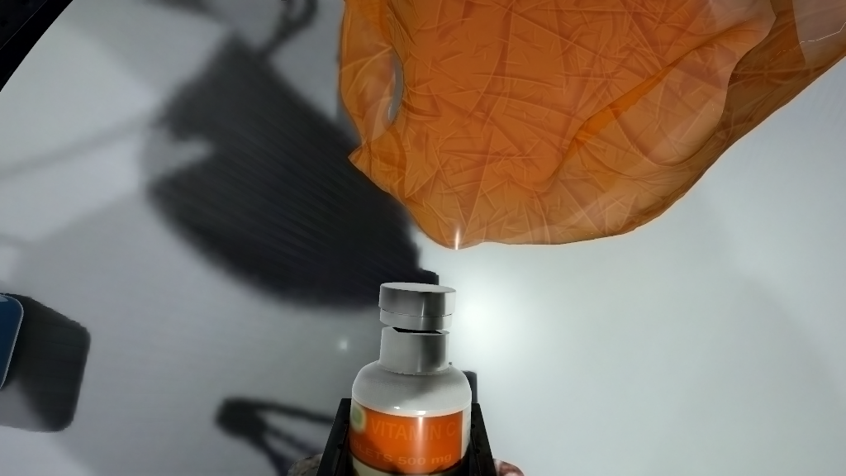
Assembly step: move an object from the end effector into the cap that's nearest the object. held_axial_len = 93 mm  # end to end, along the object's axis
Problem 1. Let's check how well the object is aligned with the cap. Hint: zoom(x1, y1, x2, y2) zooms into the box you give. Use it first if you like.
zoom(310, 226, 560, 476)
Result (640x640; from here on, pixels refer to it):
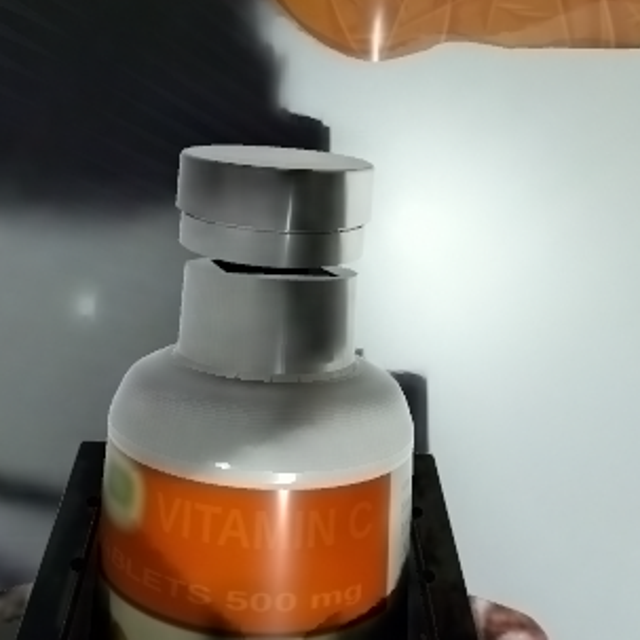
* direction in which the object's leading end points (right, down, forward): [0.06, -0.98, 0.20]
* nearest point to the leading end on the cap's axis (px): (270, 256)
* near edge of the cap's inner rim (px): (269, 265)
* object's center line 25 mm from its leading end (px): (262, 409)

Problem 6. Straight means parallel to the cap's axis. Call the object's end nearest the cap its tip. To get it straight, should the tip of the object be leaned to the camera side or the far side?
Lean it 8° to the camera side.

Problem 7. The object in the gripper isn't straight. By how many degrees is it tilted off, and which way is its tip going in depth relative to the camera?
8°, tip away from the camera

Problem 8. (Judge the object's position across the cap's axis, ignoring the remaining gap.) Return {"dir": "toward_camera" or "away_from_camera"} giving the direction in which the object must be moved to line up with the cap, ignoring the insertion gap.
{"dir": "away_from_camera"}

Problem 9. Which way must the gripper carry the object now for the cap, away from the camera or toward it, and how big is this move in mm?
Away from the camera, 8 mm.
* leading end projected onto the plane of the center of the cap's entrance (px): (272, 252)
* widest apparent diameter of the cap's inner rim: 177 px
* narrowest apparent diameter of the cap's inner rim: 40 px
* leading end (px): (271, 267)
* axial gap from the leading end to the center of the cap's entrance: 3 mm

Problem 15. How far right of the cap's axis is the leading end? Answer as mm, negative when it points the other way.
0
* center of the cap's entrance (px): (271, 243)
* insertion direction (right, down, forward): [0.08, -1.00, 0.06]

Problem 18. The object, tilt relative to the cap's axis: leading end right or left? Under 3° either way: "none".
none

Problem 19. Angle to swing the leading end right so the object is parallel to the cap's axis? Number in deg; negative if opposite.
1

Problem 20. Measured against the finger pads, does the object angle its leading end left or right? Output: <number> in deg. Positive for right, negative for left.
1
